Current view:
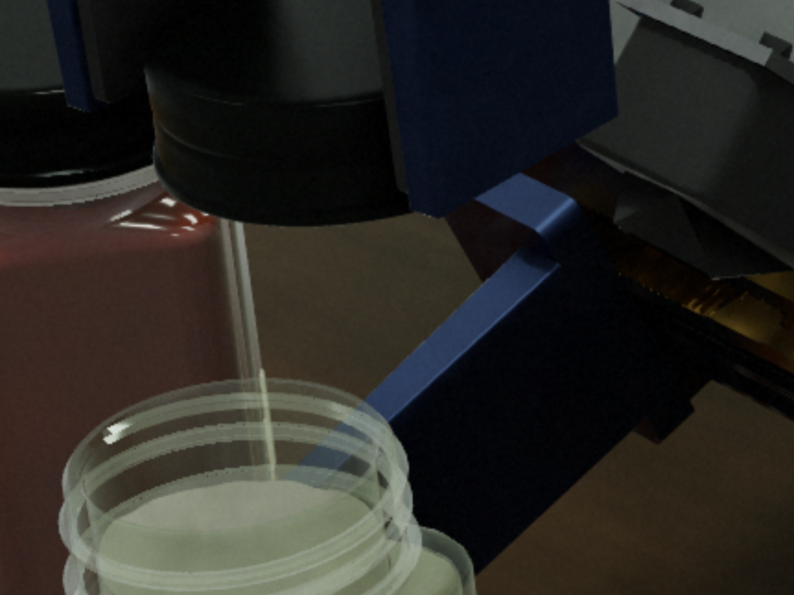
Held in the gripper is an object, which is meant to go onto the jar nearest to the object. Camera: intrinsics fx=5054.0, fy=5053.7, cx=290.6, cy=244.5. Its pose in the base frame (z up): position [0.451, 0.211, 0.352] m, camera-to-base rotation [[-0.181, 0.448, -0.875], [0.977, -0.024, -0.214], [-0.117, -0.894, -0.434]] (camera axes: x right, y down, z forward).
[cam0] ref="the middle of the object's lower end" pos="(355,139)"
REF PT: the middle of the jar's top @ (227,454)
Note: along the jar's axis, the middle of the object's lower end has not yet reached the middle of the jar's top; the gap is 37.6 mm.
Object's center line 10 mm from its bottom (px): (341,50)
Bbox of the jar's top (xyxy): [61, 375, 394, 537]
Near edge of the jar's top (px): (235,535)
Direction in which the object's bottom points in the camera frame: [0.14, 0.89, 0.43]
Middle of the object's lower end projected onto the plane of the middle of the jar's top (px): (394,462)
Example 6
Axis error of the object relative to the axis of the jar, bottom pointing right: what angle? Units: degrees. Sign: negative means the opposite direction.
1
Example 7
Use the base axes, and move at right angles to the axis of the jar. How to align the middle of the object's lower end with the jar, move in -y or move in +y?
-y
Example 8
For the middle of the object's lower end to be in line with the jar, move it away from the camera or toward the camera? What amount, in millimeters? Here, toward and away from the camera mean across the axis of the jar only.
Away, 6.6 mm
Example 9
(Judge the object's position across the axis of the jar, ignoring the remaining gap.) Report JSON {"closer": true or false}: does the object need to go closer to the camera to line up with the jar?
{"closer": false}
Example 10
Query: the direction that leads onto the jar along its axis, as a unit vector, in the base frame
[0.00, 0.00, -1.00]
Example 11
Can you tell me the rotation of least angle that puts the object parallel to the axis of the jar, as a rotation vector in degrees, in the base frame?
[-1, 0, 0]
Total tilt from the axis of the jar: 1 deg
